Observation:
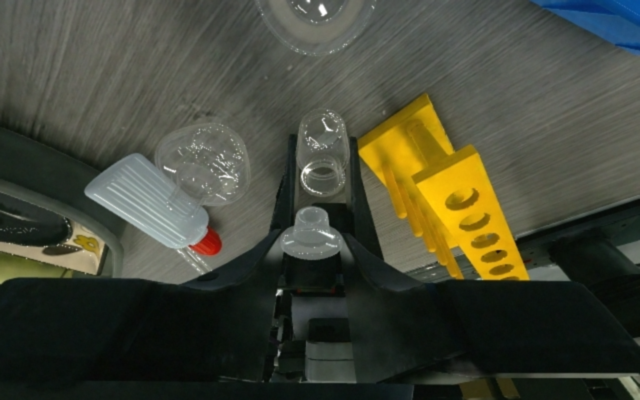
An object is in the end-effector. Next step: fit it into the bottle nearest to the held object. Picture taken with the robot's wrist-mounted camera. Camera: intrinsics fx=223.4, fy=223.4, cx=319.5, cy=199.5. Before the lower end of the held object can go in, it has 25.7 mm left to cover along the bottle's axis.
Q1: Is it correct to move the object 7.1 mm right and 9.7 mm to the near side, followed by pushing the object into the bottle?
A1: No. Tilt the object's back end 5° to the near side, pivoting on its leading end. Then make that move, and guide it straight in.
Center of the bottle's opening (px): (322, 181)
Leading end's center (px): (312, 216)
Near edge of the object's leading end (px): (312, 206)
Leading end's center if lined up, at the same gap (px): (323, 206)
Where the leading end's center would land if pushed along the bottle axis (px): (313, 190)
